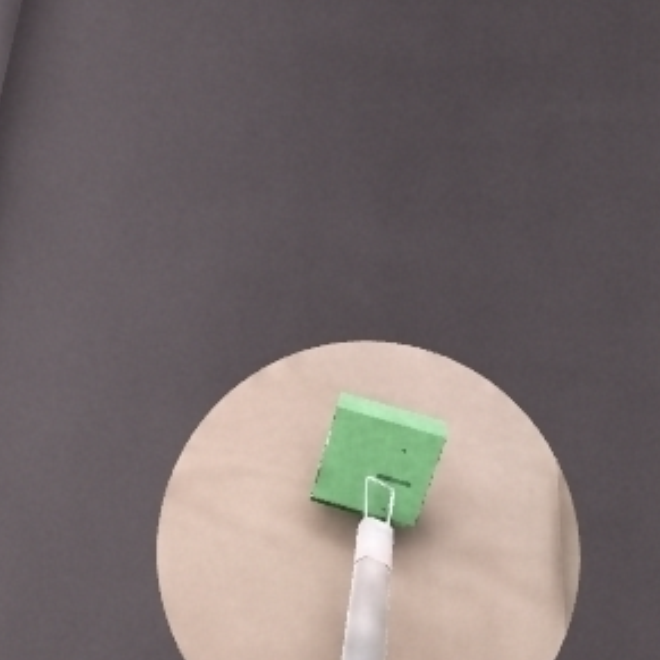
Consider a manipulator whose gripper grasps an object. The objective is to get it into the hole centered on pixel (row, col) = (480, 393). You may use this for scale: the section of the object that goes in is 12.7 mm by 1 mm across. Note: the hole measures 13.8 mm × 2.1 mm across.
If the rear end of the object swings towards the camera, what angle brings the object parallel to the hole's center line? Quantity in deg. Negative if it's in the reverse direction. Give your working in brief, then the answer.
If it were straight, the object would be seen about 27° from end-on
It's seen about 36° from end-on
Its rear end leans 36 - 27 = 9° further from the camera, so its leading end points nearer to the camera
Answer: 9
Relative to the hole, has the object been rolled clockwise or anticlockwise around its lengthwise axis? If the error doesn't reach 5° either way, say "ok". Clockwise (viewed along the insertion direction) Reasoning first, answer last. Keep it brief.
Across its leading end, its midline runs from (367, 475) to (392, 488)
Matched to the hole, that would run from (366, 477) to (394, 485)
So it's rolled about 14° clockwise
Answer: clockwise
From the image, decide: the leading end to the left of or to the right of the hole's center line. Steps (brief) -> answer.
Leading end at (380, 481), hole at (393, 480)
Gap along the axis ≈ 1.3 mm
Pushed straight in, it lands at (380, 480)
Its miss has a component of 13.5 px to the left
Scale that way ≈ 2.63 px/mm
Offset = 13.5 / 2.63 = 5.1 mm
Answer: left
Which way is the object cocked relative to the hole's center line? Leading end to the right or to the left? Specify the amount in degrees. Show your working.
Leading end at (380, 481)
50 mm back along its center line: (371, 574)
If it were straight, that would be at (374, 553)
The difference has a component of 1.4 px to the left
At about 3.2 px/mm, that's 1.4 / 3.2 = 0.4 mm
Its rear end leans asin(0.4 / 50) = 0° that way
Answer: 0°
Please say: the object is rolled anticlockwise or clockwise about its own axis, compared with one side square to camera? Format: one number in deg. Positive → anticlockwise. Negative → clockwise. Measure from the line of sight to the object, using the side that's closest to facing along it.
-26
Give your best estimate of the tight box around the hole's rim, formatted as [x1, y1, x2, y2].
[375, 473, 412, 487]
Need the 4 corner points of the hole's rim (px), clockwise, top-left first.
(377, 473), (412, 483), (410, 487), (375, 477)
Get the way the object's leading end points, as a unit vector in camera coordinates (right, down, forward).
[0.13, -0.53, 0.84]
